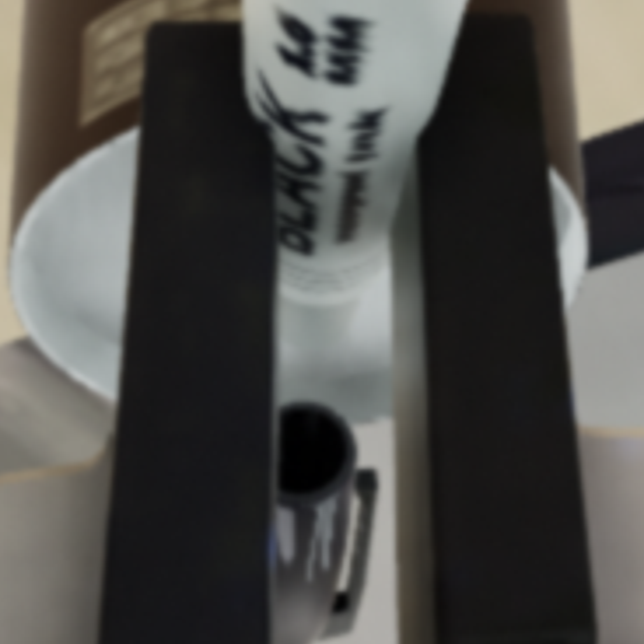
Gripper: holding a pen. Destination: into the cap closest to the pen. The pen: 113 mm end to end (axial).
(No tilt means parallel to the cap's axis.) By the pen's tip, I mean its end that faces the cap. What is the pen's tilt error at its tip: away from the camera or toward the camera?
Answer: The tip is off by 23° away from the camera.
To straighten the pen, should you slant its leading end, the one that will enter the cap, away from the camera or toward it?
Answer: toward
